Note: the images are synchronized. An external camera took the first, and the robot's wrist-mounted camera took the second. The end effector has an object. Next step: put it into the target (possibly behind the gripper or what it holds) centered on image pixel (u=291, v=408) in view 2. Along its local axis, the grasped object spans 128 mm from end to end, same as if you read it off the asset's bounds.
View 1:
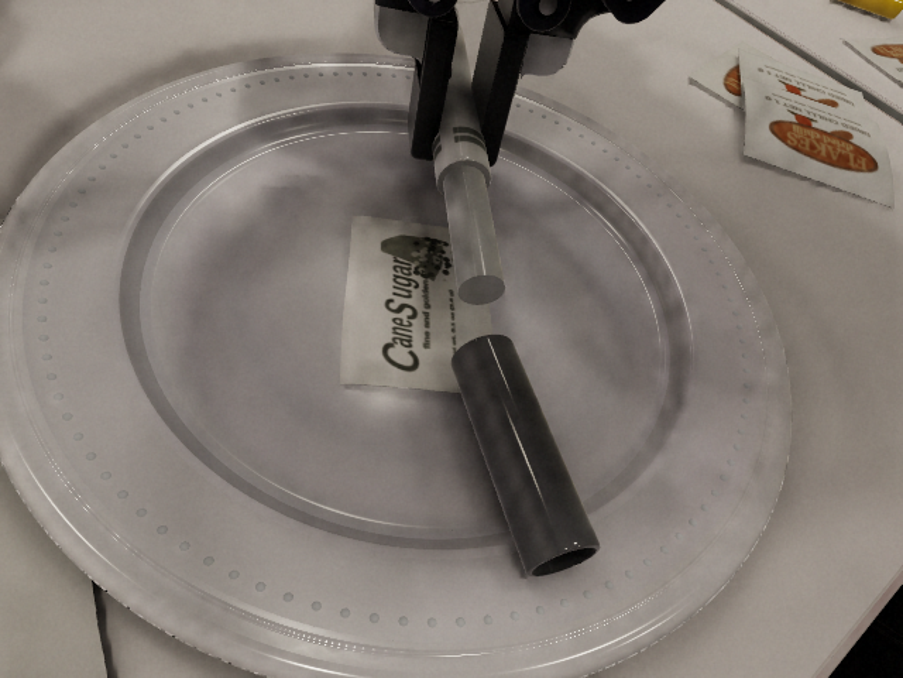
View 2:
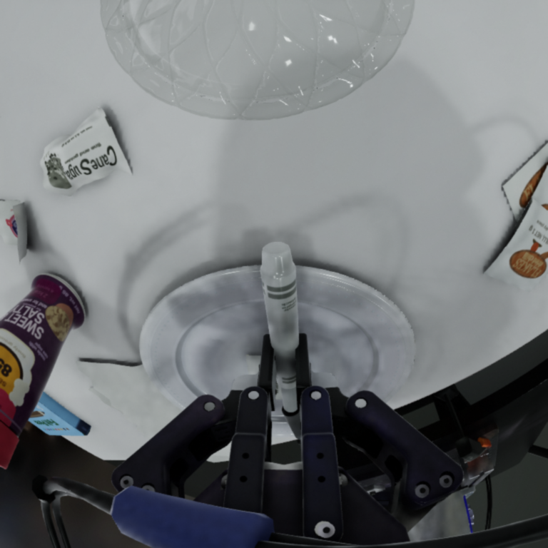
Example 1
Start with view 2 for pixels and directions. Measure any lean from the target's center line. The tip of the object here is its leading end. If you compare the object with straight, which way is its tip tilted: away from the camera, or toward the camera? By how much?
Away from the camera, 8 degrees
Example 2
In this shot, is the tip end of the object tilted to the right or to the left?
It's tilted to the left.
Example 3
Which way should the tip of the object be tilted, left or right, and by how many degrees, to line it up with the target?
Right, 8 degrees
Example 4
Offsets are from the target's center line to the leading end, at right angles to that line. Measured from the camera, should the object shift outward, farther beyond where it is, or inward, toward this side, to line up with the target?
Outward
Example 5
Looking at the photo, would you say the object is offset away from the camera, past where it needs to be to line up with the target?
No
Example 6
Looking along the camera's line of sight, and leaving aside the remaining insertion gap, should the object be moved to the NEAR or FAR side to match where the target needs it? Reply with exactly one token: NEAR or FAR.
FAR
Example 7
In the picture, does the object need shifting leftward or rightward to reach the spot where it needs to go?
It needs shifting leftward.
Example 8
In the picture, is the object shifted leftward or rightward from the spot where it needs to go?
It's shifted rightward.
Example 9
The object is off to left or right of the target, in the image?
Right
